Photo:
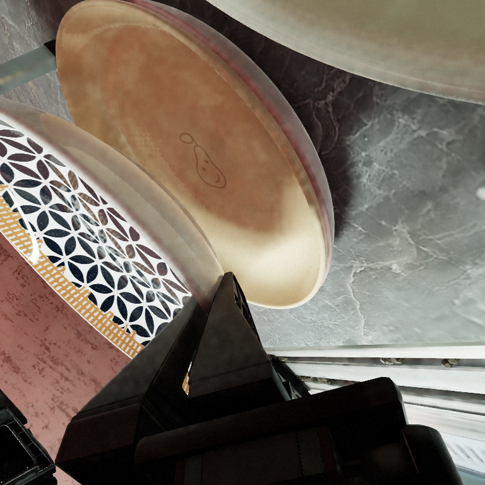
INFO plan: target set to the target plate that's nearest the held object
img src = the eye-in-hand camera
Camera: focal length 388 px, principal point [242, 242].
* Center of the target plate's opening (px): [178, 188]
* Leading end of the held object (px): [139, 233]
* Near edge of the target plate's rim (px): [259, 115]
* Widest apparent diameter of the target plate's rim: 364 px
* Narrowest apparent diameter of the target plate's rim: 156 px
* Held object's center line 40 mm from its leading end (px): [86, 281]
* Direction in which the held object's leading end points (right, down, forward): [0.57, -0.64, 0.52]
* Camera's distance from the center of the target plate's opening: 23.3 cm
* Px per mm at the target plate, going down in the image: 1.7
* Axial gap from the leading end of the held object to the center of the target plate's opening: 31.5 mm
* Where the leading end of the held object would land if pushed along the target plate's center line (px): [177, 201]
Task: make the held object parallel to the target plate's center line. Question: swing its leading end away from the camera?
No
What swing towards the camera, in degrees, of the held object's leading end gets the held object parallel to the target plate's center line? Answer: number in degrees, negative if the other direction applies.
5
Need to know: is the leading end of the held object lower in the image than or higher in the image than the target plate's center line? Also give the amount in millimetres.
Lower, 5.6 mm
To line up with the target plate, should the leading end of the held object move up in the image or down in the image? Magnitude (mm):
Up, 5.6 mm
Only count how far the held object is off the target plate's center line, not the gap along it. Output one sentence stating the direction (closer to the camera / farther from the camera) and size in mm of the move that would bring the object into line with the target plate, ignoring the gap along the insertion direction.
Move it 12.7 mm closer to the camera.
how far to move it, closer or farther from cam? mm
closer, 12.7 mm
